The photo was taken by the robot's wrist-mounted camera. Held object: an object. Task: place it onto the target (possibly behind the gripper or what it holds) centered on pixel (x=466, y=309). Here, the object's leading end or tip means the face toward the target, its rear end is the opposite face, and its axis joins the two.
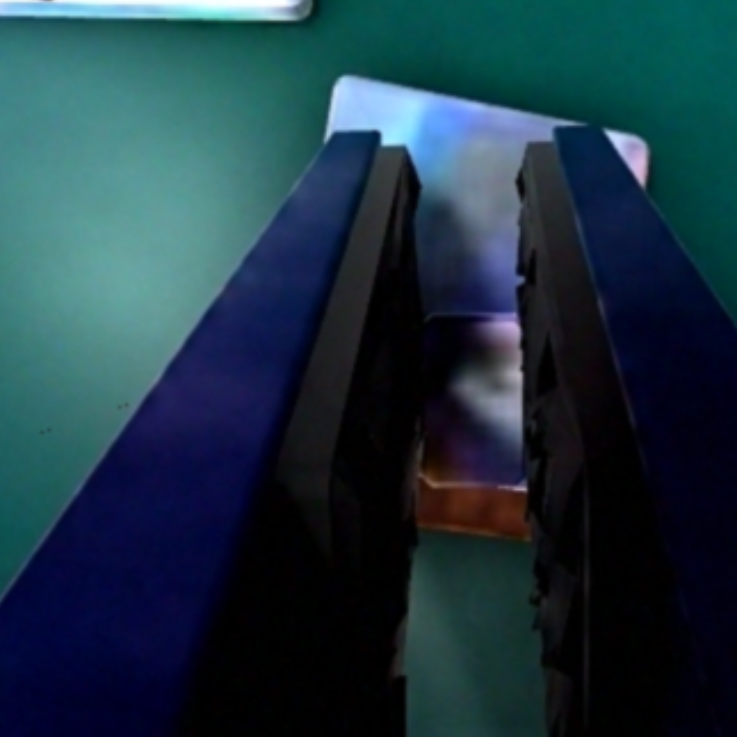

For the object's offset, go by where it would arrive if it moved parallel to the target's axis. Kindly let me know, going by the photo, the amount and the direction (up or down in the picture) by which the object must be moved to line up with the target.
Up, 7.3 mm

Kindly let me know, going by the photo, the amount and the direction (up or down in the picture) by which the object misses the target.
Down, 7.3 mm

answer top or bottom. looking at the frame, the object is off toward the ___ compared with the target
bottom

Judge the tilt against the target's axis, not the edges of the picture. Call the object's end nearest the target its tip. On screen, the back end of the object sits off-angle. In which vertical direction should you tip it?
Up
